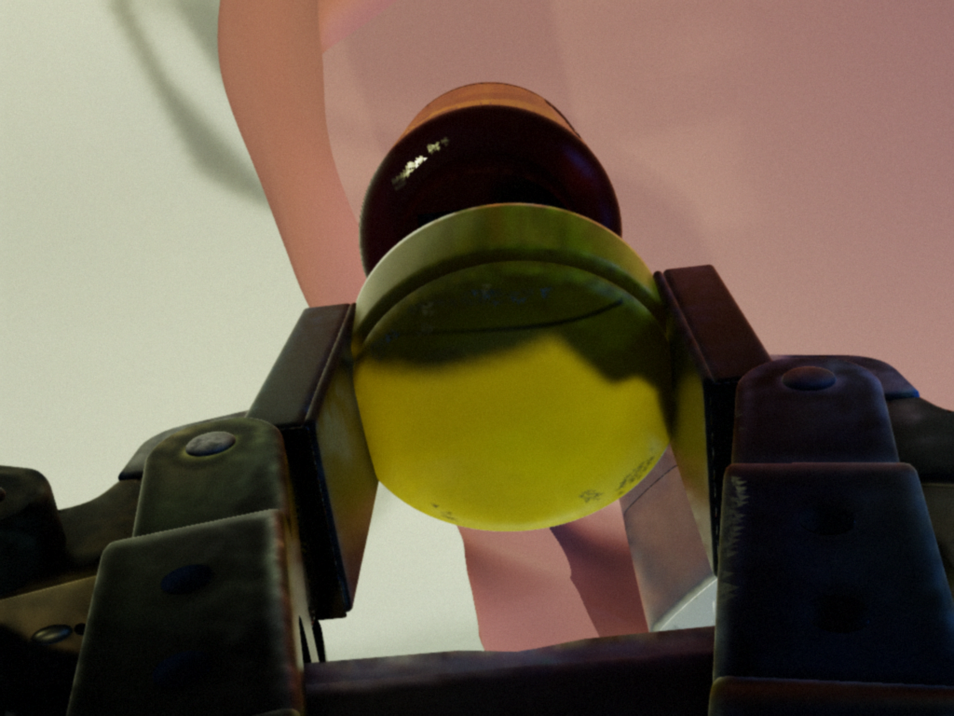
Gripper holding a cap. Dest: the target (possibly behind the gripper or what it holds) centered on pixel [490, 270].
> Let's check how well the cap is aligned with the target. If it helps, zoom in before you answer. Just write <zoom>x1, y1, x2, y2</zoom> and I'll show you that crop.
<zoom>230, 100, 820, 690</zoom>
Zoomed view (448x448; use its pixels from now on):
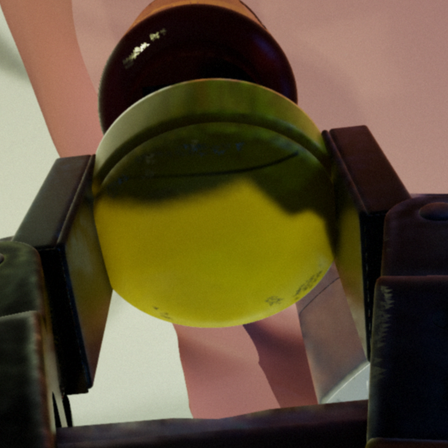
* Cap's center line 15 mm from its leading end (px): (217, 241)
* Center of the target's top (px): (197, 129)
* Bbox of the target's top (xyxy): [124, 55, 271, 199]
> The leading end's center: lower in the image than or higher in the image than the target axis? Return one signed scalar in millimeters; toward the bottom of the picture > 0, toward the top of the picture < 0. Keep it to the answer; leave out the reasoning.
0.3
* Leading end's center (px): (211, 184)
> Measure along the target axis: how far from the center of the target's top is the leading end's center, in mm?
Unclear from nearly end-on: roughly 31 to 50 mm. A look from the side would settle it.
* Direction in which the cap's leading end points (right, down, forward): [-0.04, -0.59, 0.80]
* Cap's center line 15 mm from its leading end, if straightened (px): (213, 212)
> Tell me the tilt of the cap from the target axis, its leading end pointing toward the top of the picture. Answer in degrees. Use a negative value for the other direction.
19
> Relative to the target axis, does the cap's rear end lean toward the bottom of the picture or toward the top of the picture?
Down
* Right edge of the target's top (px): (272, 129)
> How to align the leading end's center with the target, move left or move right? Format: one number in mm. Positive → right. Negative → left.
-2.2
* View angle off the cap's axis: 36°
